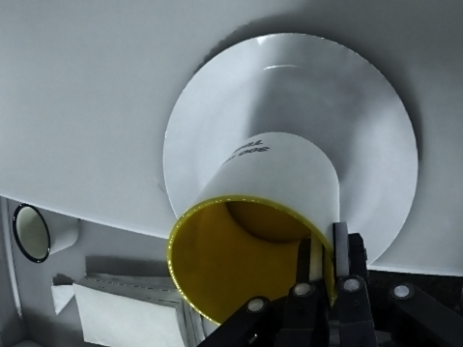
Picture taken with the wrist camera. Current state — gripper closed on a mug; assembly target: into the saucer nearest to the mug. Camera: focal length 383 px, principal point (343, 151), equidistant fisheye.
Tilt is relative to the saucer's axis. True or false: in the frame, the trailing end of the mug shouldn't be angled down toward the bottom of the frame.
True

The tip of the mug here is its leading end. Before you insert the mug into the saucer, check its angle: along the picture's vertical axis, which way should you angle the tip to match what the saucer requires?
Down

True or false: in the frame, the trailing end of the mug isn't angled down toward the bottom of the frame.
False

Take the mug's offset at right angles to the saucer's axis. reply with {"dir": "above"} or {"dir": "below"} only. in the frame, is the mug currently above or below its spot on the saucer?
{"dir": "below"}

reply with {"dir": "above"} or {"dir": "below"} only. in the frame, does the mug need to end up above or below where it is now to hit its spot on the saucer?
{"dir": "above"}

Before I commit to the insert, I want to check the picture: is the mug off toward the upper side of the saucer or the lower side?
It's off toward the lower side in the picture.

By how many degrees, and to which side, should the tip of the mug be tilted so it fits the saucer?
3° to the right

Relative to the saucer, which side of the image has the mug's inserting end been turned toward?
Left

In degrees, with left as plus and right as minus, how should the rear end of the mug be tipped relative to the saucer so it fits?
+3°
